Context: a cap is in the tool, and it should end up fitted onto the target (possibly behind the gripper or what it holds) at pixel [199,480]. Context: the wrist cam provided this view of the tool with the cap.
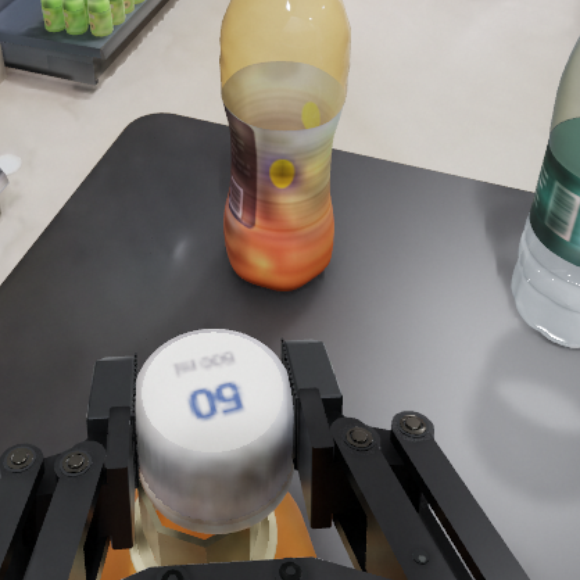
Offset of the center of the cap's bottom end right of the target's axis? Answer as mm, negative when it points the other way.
3.6

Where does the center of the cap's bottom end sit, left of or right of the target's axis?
Right

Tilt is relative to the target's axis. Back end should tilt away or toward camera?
toward

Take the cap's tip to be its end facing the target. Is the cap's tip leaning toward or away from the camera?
It's leaning toward the camera.
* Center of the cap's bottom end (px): (215, 456)
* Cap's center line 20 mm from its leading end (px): (212, 389)
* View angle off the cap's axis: 35 degrees
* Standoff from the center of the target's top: 8.3 mm
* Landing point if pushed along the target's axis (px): (216, 479)
